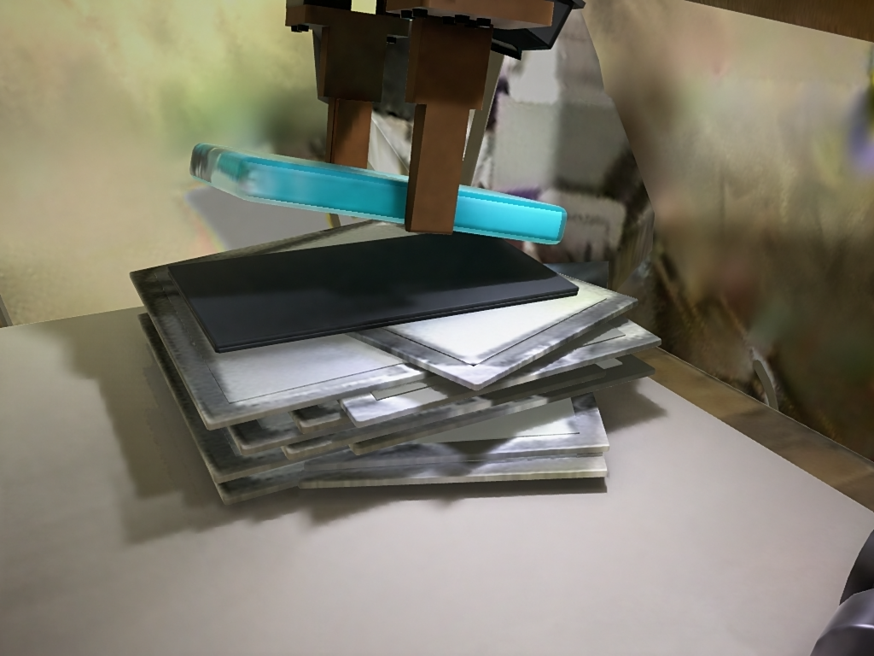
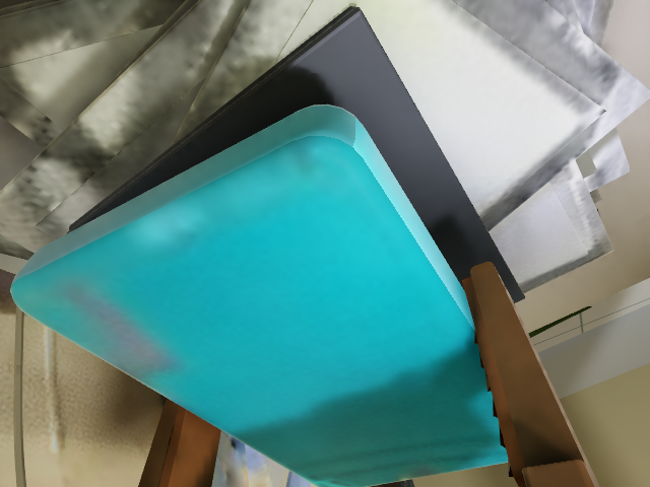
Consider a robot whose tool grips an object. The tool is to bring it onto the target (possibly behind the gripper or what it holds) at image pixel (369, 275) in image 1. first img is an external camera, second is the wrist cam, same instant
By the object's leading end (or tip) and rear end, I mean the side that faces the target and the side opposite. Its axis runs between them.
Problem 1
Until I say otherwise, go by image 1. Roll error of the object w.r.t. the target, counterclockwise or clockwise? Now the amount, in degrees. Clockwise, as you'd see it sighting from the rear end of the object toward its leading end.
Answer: Clockwise, 1°
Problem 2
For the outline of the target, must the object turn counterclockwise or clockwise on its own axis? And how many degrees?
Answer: Counterclockwise, 1°
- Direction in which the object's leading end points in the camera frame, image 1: [-0.17, 0.97, 0.16]
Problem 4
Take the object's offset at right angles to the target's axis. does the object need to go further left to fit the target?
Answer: yes
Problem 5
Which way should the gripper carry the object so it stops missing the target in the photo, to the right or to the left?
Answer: It should carry it to the left.
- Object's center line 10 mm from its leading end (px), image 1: [381, 181]
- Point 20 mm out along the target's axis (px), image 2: [379, 345]
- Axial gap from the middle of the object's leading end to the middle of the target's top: 17.5 mm
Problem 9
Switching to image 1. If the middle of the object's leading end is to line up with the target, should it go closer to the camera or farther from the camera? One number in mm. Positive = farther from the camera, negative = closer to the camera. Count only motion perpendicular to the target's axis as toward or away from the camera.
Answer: -11.2
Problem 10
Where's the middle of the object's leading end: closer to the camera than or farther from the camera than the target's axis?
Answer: Farther
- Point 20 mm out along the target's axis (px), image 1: [368, 215]
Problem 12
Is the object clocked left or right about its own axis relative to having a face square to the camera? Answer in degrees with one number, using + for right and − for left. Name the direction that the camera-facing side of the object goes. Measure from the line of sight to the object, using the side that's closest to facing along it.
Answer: 22
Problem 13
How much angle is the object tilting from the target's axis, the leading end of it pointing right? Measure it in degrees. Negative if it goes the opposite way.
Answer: -10
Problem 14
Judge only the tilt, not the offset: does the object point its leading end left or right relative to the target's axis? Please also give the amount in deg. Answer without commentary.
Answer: Left, 10°
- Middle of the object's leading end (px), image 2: [328, 345]
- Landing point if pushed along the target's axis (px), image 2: [313, 284]
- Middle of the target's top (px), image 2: [357, 276]
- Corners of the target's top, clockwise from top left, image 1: [165, 265], [483, 224], [581, 286], [214, 345]
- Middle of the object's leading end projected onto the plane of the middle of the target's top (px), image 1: [377, 263]
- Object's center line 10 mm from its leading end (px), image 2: [326, 385]
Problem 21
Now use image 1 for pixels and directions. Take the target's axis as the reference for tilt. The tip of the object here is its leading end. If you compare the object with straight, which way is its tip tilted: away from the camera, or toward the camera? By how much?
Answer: Toward the camera, 13 degrees
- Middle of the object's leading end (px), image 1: [376, 212]
